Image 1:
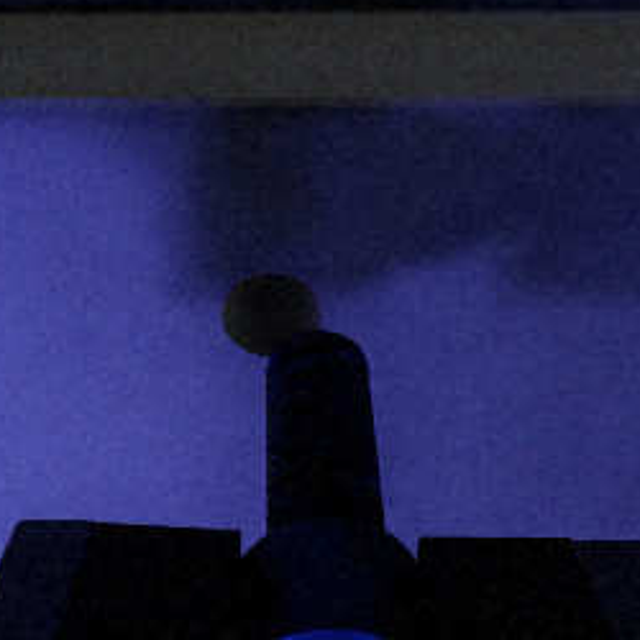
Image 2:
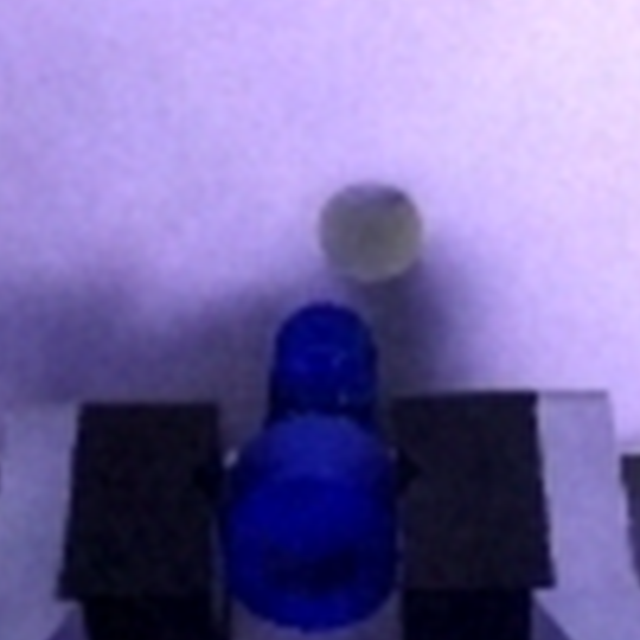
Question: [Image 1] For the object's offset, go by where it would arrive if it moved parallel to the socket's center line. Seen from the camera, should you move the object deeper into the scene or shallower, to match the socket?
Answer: Deeper

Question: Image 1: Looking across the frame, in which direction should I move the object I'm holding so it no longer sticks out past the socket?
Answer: To the left.

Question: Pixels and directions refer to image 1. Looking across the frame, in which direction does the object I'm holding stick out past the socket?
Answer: To the right.

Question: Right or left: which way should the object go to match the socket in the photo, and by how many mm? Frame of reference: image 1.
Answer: Left, 3.7 mm
